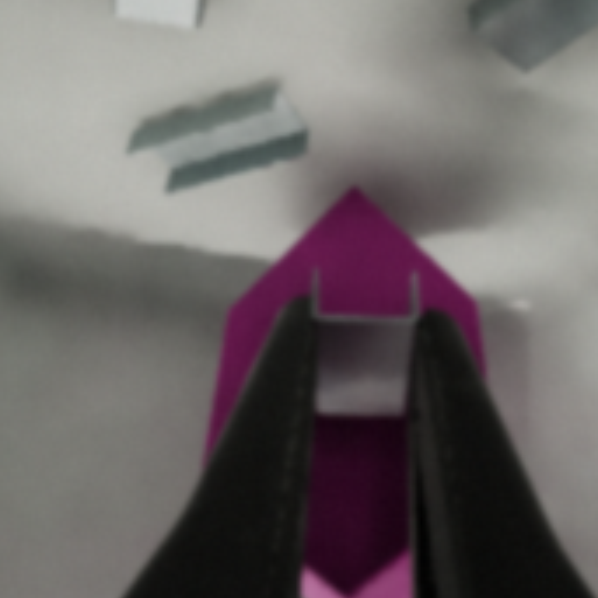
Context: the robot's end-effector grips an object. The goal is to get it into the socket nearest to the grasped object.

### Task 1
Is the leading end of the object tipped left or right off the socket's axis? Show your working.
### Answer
Leading end at [361, 390]
20 mm back along its center line: [363, 328]
If it were straight, that would be at [348, 325]
The difference has a component of 14.0 px right
At about 7.74 px/mm, that's 14.0 / 7.74 = 1.8 mm
Its tail end leans asin(1.8 / 20) = 5° that way, so its leading end points left
=> Left
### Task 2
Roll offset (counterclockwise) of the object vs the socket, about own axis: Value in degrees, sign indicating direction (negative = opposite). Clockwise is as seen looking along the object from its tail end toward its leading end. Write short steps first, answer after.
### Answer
Across its leading end, its midline runs from [317, 389] to [405, 392]
Matched to the socket, that would run from [317, 390] to [405, 391]
So it's rolled about 1° clockwise
=> -1
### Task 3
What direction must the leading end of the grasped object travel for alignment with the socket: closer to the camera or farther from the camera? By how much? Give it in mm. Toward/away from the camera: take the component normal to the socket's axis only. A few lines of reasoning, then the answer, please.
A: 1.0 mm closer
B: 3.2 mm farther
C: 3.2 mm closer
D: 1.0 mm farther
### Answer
Leading end at [361, 390], socket at [349, 384]
Gap along the axis ≈ 4.6 mm
Pushed straight in, it lands at [363, 403]
Its miss has a component of 23.1 px closer to the camera
Scale that way ≈ 7.25 px/mm
Offset = 23.1 / 7.25 = 3.2 mm
=> B
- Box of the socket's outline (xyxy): [294, 349, 403, 420]
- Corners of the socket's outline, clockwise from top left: [299, 352], [400, 349], [403, 418], [294, 420]
